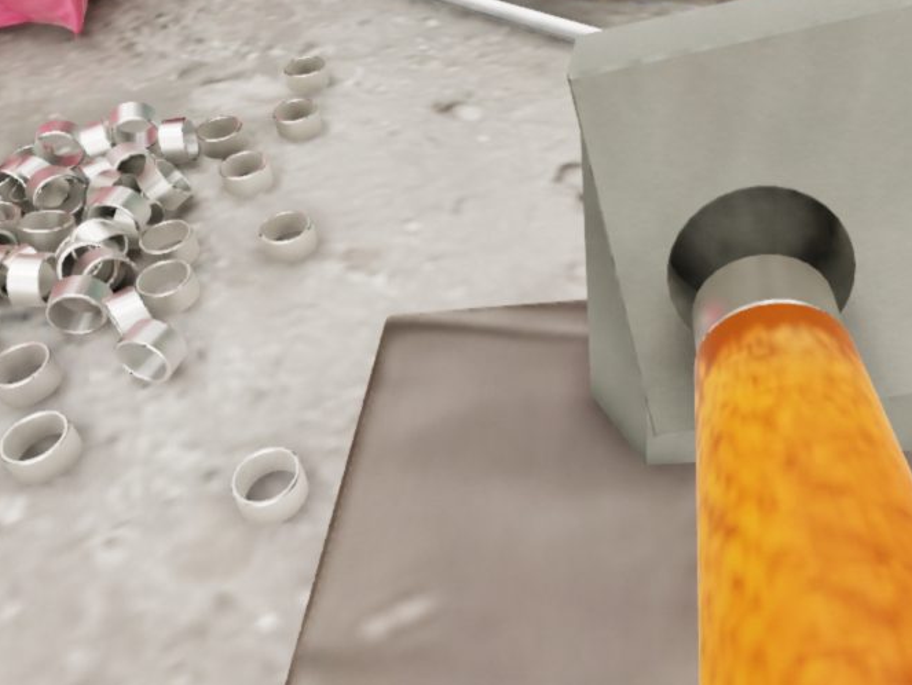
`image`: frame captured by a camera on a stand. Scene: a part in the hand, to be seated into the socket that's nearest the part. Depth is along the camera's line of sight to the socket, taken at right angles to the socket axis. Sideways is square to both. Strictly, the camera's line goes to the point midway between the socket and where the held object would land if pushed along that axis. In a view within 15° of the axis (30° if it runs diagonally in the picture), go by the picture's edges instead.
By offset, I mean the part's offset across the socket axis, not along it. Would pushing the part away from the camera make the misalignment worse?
Yes
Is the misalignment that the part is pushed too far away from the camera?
Yes
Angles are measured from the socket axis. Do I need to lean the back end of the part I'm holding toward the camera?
Yes.
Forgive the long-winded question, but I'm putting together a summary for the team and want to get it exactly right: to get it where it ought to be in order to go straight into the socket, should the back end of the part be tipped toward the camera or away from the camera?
Toward
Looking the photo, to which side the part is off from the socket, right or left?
Left
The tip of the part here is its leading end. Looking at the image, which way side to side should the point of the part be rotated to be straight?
Left
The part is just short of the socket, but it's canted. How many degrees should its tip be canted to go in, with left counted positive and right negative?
+4°
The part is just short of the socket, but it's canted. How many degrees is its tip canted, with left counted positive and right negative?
-4°
